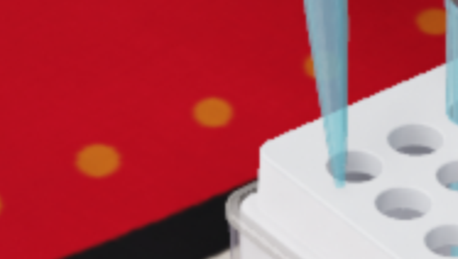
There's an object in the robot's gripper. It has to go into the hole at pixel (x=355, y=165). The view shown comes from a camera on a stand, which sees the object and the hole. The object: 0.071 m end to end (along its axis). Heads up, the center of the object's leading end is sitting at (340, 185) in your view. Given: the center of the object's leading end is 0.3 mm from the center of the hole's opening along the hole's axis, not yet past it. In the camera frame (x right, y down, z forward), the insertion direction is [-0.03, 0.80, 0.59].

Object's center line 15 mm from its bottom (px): (333, 90)
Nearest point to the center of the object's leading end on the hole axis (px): (355, 163)
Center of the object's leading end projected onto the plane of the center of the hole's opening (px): (340, 187)
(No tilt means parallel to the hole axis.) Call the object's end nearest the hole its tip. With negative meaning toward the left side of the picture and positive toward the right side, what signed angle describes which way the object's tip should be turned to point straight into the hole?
-4.4°
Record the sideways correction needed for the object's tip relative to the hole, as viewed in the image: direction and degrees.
Left, 4.4°
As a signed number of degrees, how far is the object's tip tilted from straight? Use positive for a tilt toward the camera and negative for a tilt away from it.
+3.5°
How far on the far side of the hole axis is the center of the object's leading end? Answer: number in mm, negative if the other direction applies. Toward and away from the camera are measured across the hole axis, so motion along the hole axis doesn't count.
-5.1
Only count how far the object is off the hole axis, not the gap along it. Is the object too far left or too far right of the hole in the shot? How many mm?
Left, 2.0 mm
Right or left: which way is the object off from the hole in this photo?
It's off to the left.
